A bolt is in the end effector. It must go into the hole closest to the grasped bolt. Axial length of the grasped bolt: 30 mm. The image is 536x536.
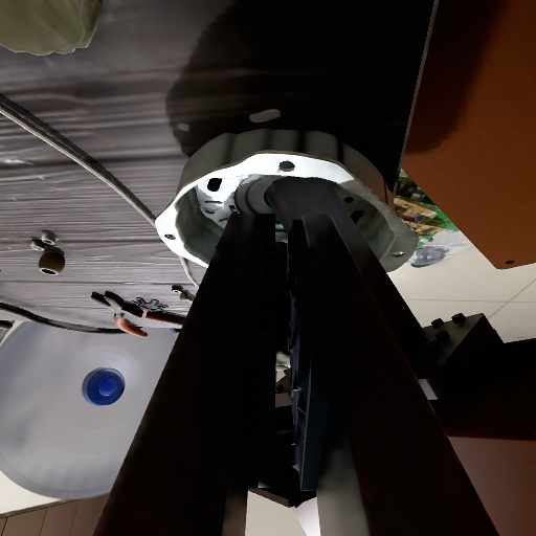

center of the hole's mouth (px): (287, 166)
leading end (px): (279, 244)
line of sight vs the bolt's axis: 57°
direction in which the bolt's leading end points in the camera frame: [0.02, -0.87, 0.49]
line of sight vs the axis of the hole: 49°
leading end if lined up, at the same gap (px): (279, 248)
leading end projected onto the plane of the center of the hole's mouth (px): (286, 161)

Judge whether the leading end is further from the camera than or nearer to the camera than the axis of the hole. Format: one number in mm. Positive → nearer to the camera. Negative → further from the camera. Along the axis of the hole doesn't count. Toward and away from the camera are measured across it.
2

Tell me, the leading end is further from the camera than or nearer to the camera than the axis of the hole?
nearer

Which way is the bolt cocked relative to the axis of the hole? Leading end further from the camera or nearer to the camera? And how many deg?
4° further

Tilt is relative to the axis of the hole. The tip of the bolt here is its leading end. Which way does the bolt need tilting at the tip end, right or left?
Right

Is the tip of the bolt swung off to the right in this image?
No.

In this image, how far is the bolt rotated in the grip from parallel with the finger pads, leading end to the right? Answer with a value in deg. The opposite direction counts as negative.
0
